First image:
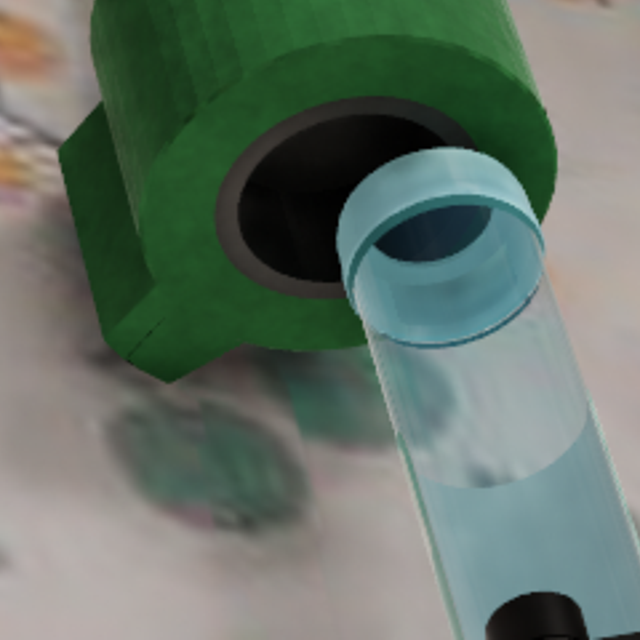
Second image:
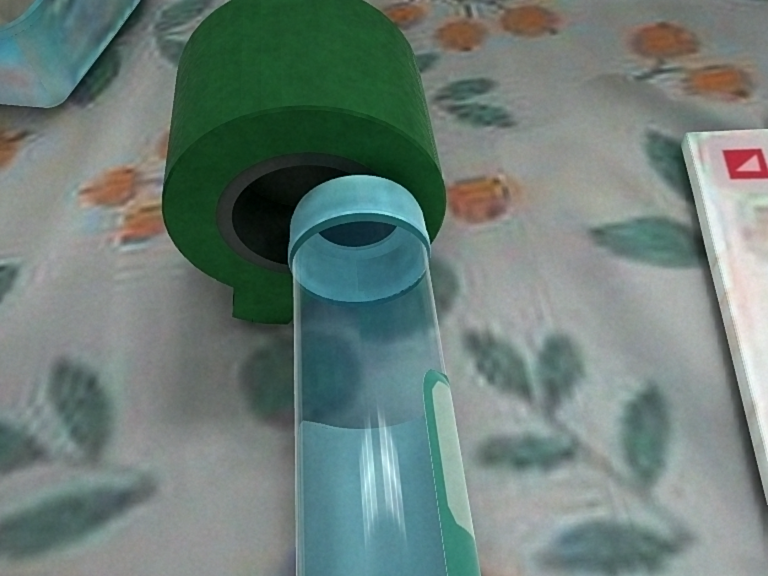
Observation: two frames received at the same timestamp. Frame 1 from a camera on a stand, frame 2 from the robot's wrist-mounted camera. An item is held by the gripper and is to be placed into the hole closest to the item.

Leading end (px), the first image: (429, 214)
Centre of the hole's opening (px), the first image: (349, 199)
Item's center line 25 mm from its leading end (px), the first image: (462, 321)
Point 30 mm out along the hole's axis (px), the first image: (389, 329)
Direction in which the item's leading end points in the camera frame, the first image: [-0.15, -0.65, 0.75]
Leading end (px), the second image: (356, 218)
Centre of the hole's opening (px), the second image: (308, 220)
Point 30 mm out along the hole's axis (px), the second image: (313, 323)
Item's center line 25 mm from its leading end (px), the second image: (364, 304)
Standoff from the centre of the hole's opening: 4.1 mm
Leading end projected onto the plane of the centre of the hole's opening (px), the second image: (355, 206)
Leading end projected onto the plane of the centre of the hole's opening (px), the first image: (423, 197)
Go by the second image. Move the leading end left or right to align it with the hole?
Left
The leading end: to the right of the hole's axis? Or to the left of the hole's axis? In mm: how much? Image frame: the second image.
Right, 11.6 mm
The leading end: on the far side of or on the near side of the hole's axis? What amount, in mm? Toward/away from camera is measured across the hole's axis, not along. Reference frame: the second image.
Near side, 3.8 mm
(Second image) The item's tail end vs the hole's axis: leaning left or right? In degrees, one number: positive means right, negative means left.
-1.0
